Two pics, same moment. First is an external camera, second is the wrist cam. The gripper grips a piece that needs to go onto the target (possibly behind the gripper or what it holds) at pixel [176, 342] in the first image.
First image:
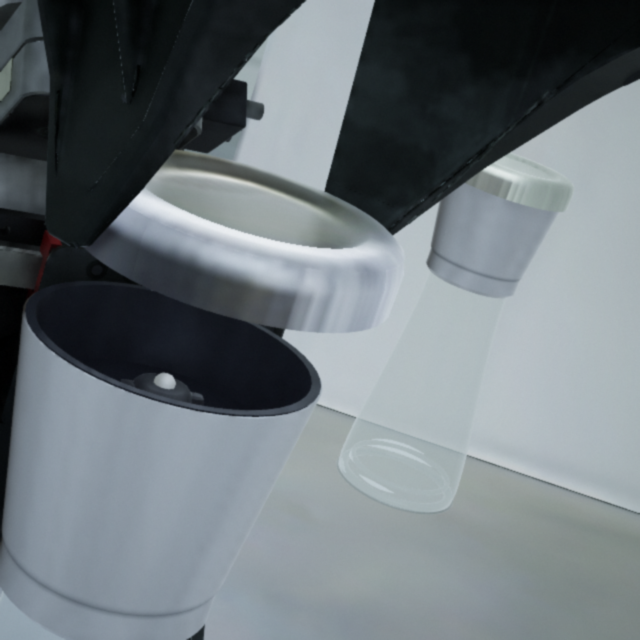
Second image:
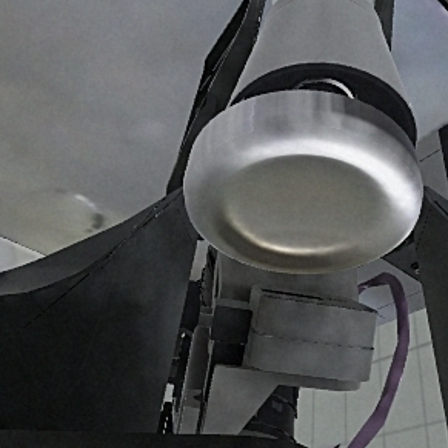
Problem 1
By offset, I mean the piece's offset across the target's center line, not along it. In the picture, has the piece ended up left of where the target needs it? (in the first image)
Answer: No
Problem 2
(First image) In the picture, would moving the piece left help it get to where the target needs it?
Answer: Yes
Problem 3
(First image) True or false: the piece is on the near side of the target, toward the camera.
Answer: True
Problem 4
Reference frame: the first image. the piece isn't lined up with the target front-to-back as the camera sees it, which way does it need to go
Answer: back, away from the camera
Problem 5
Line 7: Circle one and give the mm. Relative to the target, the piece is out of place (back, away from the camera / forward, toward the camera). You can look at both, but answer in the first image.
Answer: Forward, toward the camera, 1.2 mm
